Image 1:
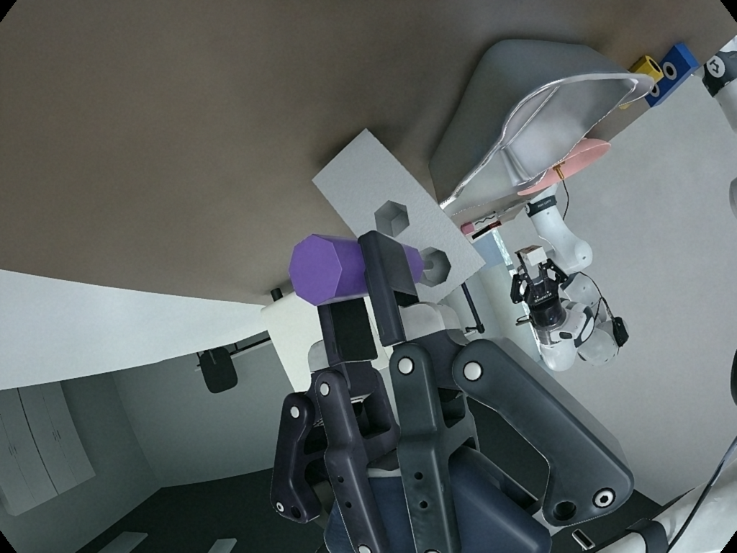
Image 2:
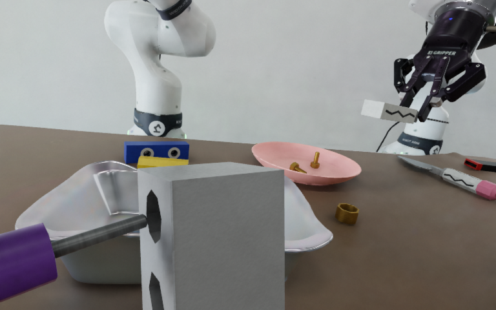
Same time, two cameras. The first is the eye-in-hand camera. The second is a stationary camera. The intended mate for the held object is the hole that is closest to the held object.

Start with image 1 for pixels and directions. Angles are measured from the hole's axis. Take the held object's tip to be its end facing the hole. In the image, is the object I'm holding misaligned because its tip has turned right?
Yes

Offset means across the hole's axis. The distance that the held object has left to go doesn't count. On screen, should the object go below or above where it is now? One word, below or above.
below

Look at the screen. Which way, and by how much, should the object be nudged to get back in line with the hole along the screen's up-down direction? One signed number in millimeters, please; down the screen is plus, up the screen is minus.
+1 mm
